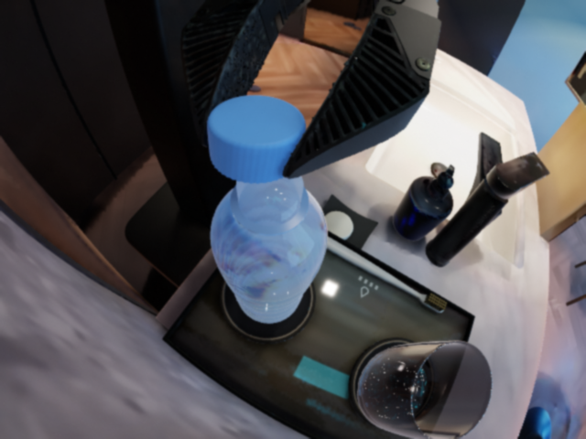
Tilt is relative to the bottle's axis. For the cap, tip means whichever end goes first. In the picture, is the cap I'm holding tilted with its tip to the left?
Yes

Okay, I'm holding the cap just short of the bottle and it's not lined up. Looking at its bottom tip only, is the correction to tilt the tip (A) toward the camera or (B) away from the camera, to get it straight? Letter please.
B

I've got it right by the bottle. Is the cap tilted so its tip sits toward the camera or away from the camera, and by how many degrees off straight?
Tip toward the camera, 6°

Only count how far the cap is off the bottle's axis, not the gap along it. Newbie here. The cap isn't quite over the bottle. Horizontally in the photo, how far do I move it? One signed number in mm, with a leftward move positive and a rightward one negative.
-5 mm

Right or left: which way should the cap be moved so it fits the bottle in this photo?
right

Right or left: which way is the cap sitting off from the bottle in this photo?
left

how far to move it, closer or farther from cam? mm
closer, 3 mm
